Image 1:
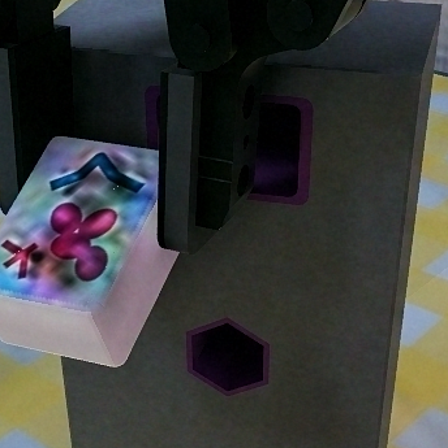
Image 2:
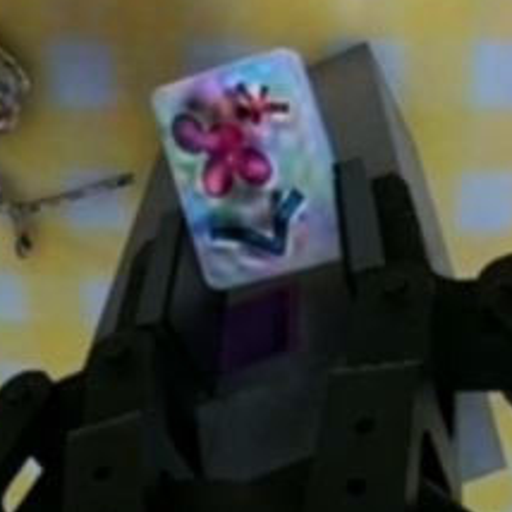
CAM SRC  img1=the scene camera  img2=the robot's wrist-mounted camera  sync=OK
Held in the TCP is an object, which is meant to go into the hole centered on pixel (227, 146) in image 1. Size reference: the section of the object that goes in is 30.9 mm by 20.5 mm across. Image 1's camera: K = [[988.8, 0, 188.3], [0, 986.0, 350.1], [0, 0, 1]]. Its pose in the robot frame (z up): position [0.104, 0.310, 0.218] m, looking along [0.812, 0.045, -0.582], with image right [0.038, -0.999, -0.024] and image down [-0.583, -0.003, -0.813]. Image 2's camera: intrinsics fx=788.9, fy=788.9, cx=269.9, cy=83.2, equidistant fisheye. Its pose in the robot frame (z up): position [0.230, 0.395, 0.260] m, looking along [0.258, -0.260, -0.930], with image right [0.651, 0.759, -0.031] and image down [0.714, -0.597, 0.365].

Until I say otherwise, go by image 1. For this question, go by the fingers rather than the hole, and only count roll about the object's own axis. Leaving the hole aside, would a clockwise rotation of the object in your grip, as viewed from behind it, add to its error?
No
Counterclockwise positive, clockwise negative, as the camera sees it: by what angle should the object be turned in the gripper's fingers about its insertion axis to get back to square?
-3°
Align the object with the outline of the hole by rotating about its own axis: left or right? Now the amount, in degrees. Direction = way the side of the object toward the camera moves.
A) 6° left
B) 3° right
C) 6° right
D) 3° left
B
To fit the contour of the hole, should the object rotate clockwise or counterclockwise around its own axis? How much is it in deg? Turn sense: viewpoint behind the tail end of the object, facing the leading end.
3° clockwise
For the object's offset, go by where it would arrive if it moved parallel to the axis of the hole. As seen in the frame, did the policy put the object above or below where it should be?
Below
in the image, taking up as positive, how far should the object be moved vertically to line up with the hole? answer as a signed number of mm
+5.1 mm
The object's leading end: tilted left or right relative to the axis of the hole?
Right
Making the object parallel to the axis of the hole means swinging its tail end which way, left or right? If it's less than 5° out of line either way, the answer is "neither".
Right
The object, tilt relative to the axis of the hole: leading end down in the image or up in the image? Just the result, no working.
Up
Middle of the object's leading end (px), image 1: [127, 174]
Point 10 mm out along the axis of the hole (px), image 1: [215, 165]
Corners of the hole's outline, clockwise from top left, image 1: [155, 92], [301, 105], [297, 198], [159, 183]
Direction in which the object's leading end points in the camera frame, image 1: [0.37, -0.80, 0.47]
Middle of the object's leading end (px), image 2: [287, 264]
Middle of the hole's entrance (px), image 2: [221, 339]
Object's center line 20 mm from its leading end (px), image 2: [260, 172]
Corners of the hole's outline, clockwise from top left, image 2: [166, 331], [288, 286], [287, 348], [152, 393]
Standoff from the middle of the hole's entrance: 9.3 mm
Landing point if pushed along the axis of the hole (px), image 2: [306, 296]
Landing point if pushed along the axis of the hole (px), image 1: [140, 156]
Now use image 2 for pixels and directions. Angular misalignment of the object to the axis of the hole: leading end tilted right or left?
Left
